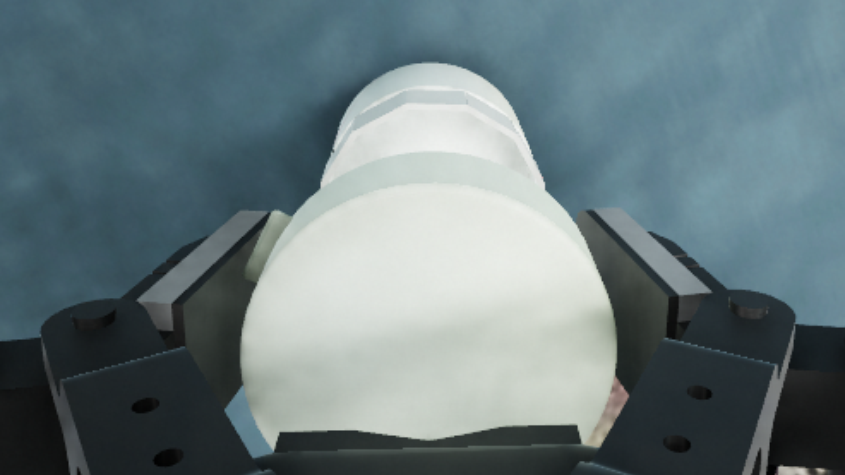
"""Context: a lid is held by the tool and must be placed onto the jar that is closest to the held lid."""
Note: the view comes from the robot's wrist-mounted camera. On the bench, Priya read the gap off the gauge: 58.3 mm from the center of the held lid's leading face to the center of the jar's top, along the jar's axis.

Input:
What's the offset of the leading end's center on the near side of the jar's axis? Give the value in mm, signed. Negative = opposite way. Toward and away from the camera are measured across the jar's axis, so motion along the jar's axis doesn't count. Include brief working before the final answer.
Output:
Leading end at [432, 309], jar at [433, 211]
Gap along the axis ≈ 58.3 mm
Pushed straight on, it lands at [426, 184]
Its miss has a component of 27.8 px to the near side
Scale that way ≈ 4.14 px/mm
Offset = 27.8 / 4.14 = 6.7 mm
Answer: 6.7

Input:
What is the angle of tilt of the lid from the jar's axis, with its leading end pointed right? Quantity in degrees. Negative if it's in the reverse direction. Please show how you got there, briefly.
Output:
Leading end at [432, 309]
10 mm back along its center line: [431, 342]
If it were straight, that would be at [433, 342]
The difference has a component of 1.5 px left
At about 6.75 px/mm, that's 1.5 / 6.75 = 0.2 mm
Its tail end leans asin(0.2 / 10) = 1° that way, so its leading end points right
Answer: 1

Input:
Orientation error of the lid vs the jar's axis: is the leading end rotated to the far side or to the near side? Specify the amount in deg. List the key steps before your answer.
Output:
Leading end at [432, 309]
10 mm back along its center line: [431, 342]
If it were straight, that would be at [433, 342]
The difference has a component of 0.3 px to the near side
At about 6.01 px/mm, that's 0.3 / 6.01 = 0.0 mm
Its tail end leans asin(0.0 / 10) = 0° that way
Answer: 0 deg
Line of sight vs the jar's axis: 22 deg
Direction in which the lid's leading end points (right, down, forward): [-0.07, -0.25, 0.96]
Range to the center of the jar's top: 19.7 cm
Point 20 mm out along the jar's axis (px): [435, 248]
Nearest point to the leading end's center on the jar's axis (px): [441, 346]
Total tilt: 1 deg
